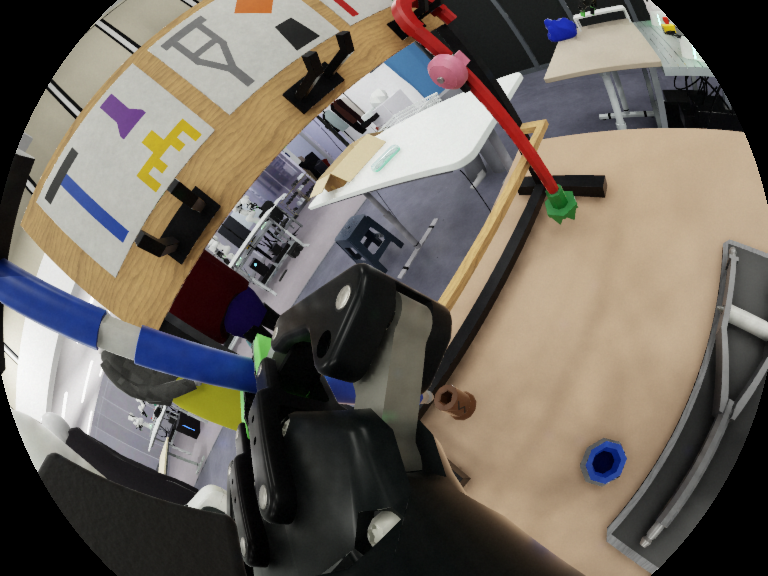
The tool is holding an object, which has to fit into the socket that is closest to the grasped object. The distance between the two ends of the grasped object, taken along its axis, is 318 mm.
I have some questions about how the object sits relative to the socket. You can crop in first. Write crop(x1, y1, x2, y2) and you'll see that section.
crop(390, 350, 490, 450)
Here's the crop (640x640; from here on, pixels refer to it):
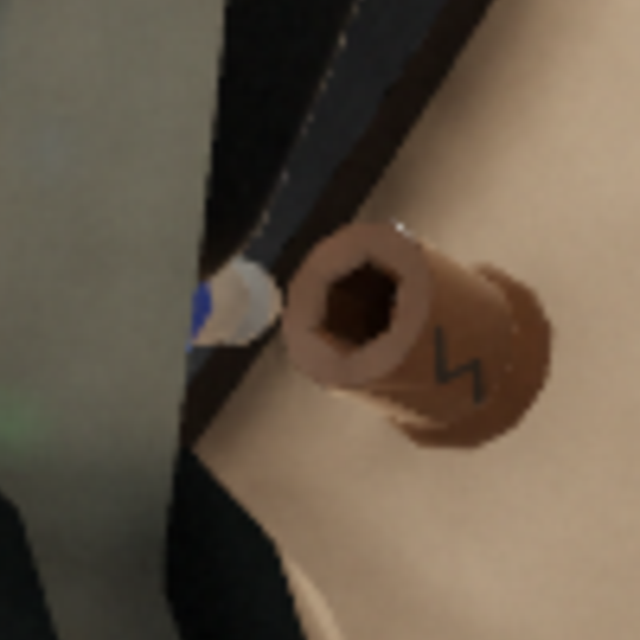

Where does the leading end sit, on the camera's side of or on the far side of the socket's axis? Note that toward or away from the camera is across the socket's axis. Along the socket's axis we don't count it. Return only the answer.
Camera's side

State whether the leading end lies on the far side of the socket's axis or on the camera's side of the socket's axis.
Camera's side

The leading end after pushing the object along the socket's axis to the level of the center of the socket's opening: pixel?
(379,359)

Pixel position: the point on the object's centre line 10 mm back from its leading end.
(217,300)

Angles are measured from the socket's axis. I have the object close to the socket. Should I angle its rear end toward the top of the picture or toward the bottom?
Top

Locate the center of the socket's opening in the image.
(352,301)

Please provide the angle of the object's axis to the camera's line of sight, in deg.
31.5°

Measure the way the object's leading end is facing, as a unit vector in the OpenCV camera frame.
[0.65, 0.34, 0.68]

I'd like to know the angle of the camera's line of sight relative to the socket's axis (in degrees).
34.1°

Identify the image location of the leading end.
(256,302)
